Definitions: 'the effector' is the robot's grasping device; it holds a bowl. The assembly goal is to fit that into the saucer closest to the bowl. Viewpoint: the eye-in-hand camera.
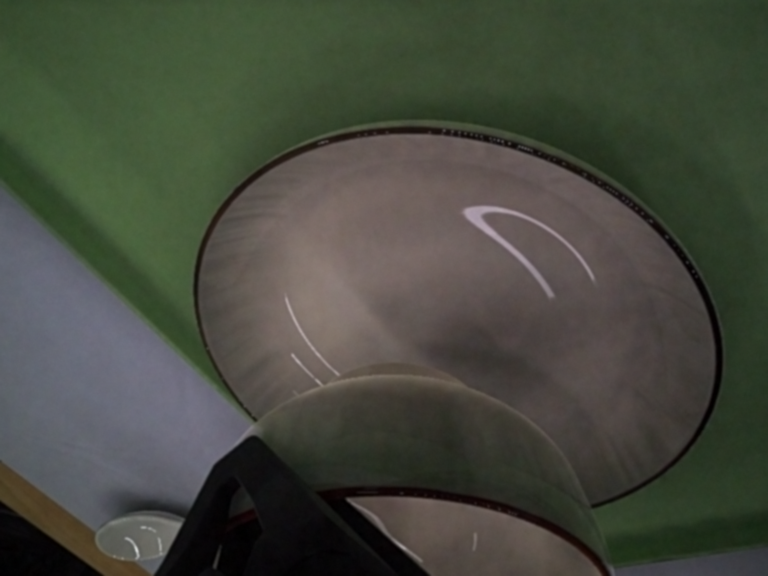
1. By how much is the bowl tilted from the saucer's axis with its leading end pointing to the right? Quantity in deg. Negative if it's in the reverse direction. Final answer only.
-10

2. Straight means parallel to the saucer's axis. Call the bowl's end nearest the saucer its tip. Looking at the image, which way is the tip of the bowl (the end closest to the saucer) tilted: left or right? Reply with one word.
left

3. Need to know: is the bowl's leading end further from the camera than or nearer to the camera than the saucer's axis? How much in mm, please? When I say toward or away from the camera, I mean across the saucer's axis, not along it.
further, 13 mm

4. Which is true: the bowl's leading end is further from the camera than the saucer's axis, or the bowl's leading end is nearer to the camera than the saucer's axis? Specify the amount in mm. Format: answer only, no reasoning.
further, 13 mm

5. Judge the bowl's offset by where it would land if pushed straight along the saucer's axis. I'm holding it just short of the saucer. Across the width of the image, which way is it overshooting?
To the left.

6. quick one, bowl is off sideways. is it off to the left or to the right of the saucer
to the left

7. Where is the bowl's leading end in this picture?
(398, 418)

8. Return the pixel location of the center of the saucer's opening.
(436, 367)

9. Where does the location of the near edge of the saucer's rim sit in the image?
(502, 146)

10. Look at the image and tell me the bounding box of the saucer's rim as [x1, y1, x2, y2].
[199, 134, 714, 518]

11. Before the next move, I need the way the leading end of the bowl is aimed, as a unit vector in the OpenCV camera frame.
[0.06, -0.65, 0.76]

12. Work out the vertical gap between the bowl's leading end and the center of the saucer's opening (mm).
16 mm

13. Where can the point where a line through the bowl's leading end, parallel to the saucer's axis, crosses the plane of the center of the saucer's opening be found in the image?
(408, 384)
